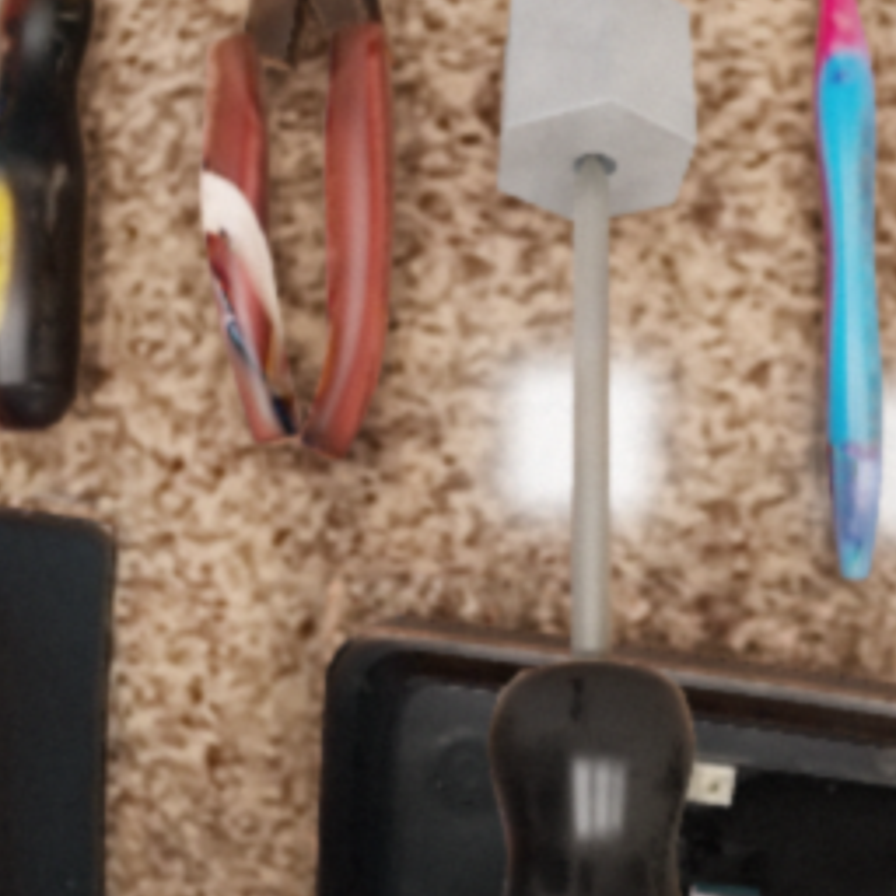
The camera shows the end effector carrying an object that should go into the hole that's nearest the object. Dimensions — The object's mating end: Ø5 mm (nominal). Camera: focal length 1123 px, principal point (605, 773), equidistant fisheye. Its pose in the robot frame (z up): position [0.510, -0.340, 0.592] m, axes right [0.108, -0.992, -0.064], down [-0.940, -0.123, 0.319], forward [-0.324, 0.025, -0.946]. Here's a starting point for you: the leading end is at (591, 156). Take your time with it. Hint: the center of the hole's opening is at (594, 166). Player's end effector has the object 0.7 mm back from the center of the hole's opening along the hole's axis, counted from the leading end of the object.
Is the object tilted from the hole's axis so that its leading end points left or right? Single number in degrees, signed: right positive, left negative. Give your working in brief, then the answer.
Leading end at (591, 156)
50 mm back along its center line: (592, 463)
If it were straight, that would be at (592, 459)
The difference has a component of 0.0 px right
At about 7.7 px/mm, that's 0.0 / 7.7 = 0.0 mm
Its tail end leans asin(0.0 / 50) = 0° that way
Answer: 0
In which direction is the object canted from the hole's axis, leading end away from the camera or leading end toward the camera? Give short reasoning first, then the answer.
If it were straight, the object would be seen about 52° from end-on
It's seen about 53° from end-on
Its tail end leans 53 - 52 = 1° away from the camera, so its leading end points toward the camera
Answer: Toward
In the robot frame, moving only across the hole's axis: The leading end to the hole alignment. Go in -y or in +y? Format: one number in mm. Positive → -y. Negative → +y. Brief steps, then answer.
Move right ≈ 0.4 mm, along [0.11, -0.99, -0.07]
Move away from the camera ≈ 3.4 mm, along [-0.44, 0.02, -0.90]
y: 0.4 × -0.99 + 3.4 × 0.02 = -0.3 mm
Answer: +0.3
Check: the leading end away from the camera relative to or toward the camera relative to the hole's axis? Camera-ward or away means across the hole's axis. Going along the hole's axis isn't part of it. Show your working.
Leading end at (591, 156), hole at (594, 166)
Gap along the axis ≈ 0.7 mm
Pushed straight in, it lands at (591, 153)
Its miss has a component of 13.5 px toward the camera
Scale that way ≈ 3.99 px/mm
Offset = 13.5 / 3.99 = 3.4 mm
Answer: Toward
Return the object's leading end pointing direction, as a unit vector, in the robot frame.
[0.90, 0.13, -0.41]
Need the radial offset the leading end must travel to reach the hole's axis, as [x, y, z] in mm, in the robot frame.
[-1.4, -0.4, -3.1]
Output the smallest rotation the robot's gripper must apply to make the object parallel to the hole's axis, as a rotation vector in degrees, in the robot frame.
[0, 2, 0]
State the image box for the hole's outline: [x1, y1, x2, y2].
[572, 153, 616, 179]
